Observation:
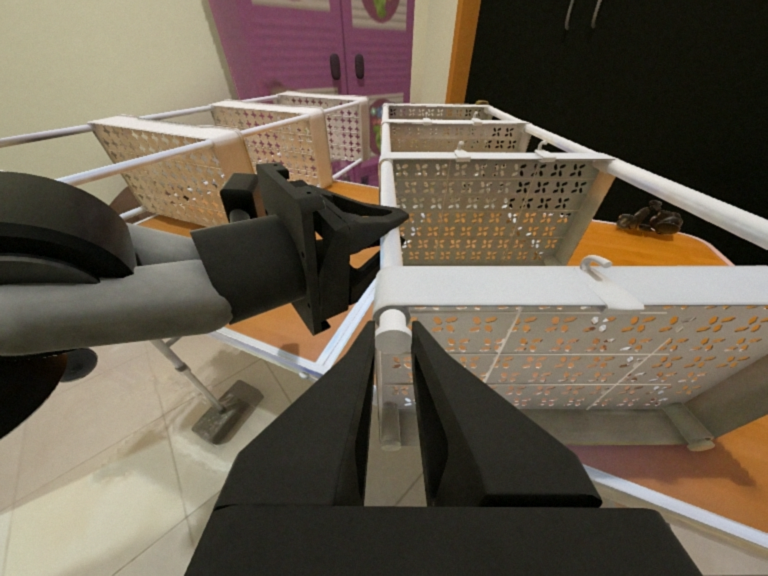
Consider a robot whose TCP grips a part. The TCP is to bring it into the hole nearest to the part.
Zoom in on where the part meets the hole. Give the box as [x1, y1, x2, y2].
[340, 290, 440, 390]
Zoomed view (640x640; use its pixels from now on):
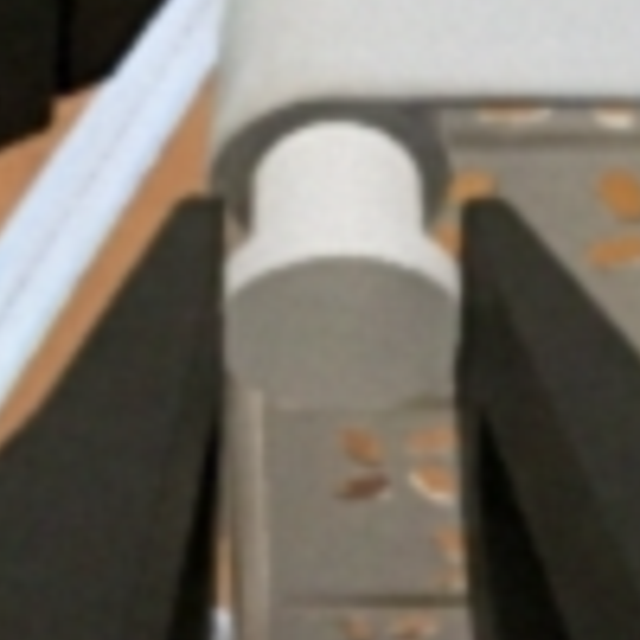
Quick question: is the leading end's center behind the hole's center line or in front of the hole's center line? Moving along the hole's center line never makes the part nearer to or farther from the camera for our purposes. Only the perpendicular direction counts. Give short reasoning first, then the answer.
Leading end at (336, 175), hole at (335, 187)
Gap along the axis ≈ 0.7 mm
Pushed straight in, it lands at (335, 169)
Its miss has a component of 18.1 px toward the viewer
Scale that way ≈ 8.4 px/mm
Offset = 18.1 / 8.4 = 2.2 mm
Answer: In front
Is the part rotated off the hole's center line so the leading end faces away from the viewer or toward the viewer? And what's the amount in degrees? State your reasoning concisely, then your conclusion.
If it were straight, the part would be seen about 48° from end-on
It's seen about 47° from end-on
Its back end leans 48 - 47 = 1° toward the viewer, so its leading end points away from the viewer
Answer: Away, 1°
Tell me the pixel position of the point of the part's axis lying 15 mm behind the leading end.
(340, 329)
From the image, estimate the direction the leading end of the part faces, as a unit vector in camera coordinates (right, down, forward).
[0.00, -0.65, 0.76]
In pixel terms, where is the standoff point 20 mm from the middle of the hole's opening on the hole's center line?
(342, 398)
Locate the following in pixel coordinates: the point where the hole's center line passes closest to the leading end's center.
(335, 193)
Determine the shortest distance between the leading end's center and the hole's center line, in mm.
2.2 mm
